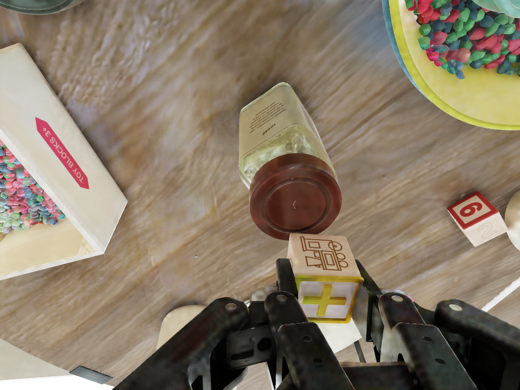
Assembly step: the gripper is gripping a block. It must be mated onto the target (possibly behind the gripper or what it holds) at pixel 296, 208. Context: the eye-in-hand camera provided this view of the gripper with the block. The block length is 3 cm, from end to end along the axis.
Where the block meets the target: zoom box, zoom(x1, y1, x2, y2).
zoom(160, 110, 430, 380)
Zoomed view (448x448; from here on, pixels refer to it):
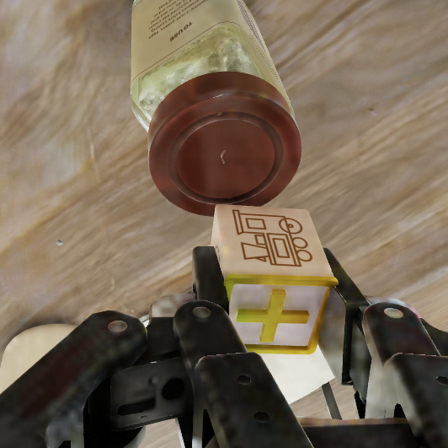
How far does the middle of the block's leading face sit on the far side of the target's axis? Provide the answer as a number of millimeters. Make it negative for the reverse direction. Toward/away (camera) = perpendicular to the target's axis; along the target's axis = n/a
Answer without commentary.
30.1
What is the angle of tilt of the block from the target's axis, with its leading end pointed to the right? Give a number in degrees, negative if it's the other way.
1
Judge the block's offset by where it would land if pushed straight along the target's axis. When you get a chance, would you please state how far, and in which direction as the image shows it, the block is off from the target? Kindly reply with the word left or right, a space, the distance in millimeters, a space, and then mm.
right 3.0 mm
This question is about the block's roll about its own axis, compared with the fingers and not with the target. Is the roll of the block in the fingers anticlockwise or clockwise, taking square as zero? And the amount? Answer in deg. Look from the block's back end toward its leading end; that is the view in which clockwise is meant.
2° clockwise
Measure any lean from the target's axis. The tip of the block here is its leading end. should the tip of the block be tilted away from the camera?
no
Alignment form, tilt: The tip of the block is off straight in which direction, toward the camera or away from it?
The tip is off straight by 6° away from the camera.
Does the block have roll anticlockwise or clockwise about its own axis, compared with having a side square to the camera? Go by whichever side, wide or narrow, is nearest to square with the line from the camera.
Clockwise
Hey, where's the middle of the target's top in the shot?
(226, 162)
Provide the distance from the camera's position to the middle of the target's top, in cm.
15.8 cm
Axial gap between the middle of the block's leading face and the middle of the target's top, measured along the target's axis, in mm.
4.7 mm
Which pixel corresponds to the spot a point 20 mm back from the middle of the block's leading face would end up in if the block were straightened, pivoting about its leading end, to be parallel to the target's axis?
(268, 294)
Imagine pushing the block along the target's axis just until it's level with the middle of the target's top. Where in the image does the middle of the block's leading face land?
(252, 231)
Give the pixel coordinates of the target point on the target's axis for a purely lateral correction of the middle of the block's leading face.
(228, 172)
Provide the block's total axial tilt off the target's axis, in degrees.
6
